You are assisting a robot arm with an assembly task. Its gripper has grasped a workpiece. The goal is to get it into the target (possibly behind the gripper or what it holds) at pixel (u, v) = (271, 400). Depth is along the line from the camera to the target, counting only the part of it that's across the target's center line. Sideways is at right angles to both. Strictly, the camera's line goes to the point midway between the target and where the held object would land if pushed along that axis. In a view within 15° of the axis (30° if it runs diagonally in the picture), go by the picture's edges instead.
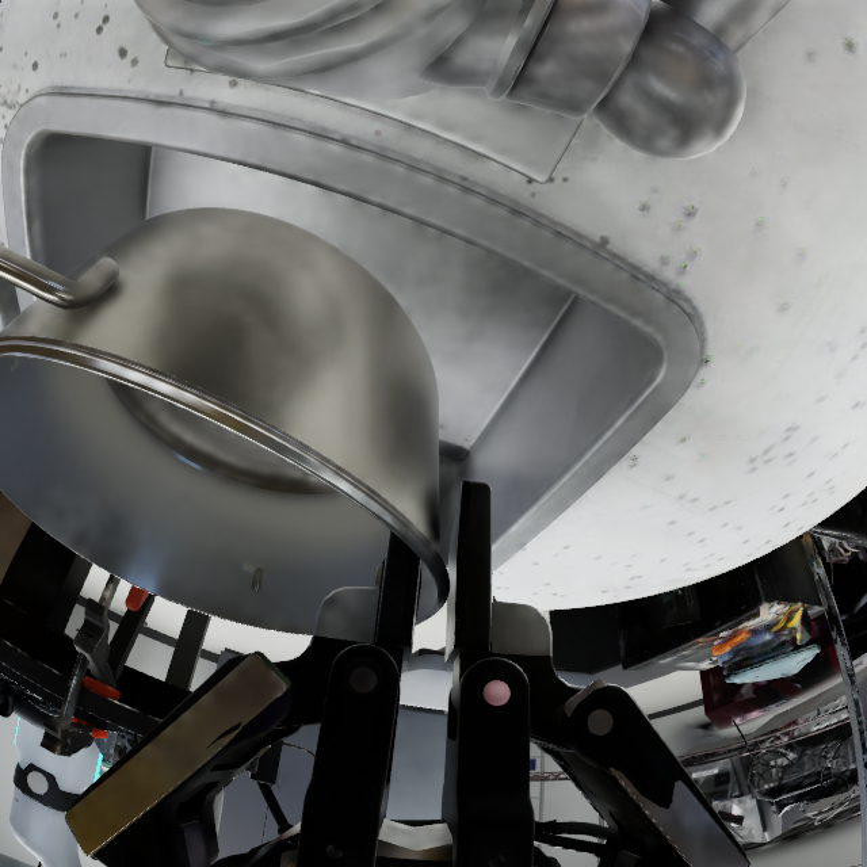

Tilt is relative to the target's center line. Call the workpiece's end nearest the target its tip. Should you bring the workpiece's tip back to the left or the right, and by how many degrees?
The right, 3°
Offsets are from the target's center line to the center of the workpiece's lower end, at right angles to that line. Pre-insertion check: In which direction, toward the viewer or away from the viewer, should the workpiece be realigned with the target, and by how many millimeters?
Away from the viewer, 16.9 mm
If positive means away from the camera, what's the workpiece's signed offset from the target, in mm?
-16.9 mm
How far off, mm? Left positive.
10.6 mm
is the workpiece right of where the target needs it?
no
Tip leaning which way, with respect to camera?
Toward the camera.
